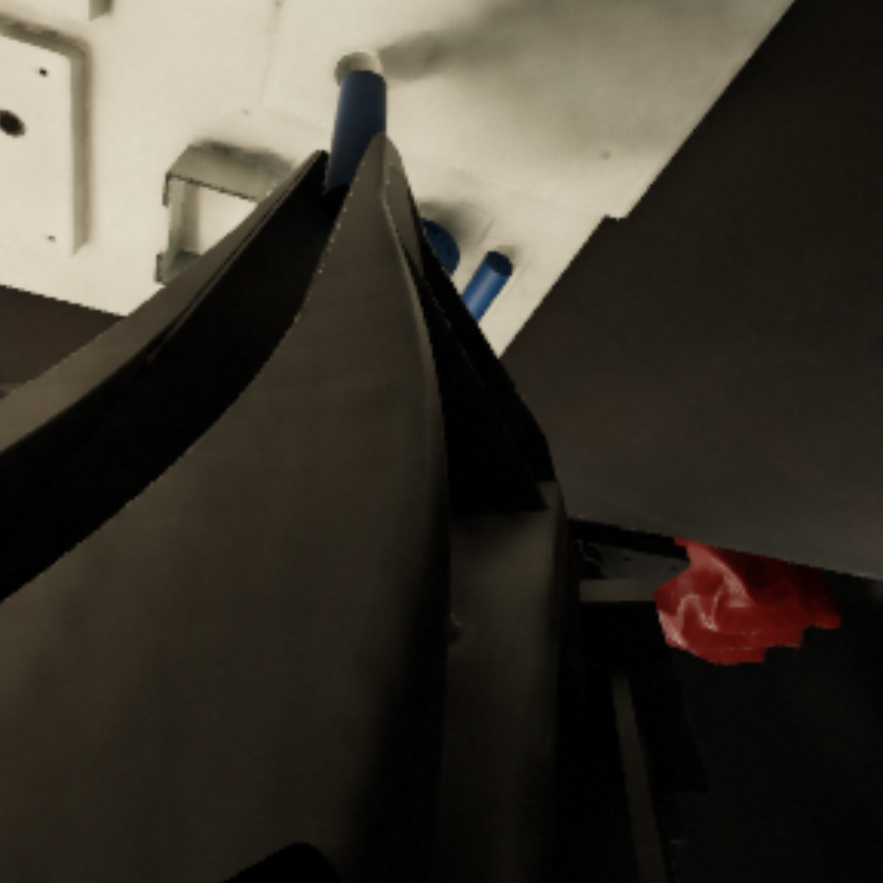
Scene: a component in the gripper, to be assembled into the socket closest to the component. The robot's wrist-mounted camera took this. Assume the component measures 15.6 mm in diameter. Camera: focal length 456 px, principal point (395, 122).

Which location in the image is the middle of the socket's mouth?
(359, 75)
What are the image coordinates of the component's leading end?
(363, 88)
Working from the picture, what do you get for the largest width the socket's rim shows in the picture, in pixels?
49
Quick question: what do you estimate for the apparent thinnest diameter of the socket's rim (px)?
45
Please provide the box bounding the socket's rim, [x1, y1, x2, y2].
[334, 51, 383, 97]
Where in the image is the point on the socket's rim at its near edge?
(365, 53)
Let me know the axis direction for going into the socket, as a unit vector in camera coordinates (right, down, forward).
[0.06, -0.49, 0.87]
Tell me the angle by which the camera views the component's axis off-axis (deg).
36
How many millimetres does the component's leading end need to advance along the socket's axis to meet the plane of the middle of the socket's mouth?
Hard to tell at this size: roughly 3 to 20 mm. A closer look would help.
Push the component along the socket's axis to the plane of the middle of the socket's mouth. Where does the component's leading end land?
(368, 72)
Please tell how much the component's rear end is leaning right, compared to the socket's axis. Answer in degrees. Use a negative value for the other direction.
6
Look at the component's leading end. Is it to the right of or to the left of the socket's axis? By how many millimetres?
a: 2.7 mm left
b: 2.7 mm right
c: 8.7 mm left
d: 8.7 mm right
b
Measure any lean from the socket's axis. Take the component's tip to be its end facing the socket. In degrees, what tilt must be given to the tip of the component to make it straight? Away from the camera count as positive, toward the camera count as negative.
+9°
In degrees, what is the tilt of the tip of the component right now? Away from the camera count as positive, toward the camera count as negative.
-9°
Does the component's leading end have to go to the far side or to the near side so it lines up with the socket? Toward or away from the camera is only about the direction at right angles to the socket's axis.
Far side
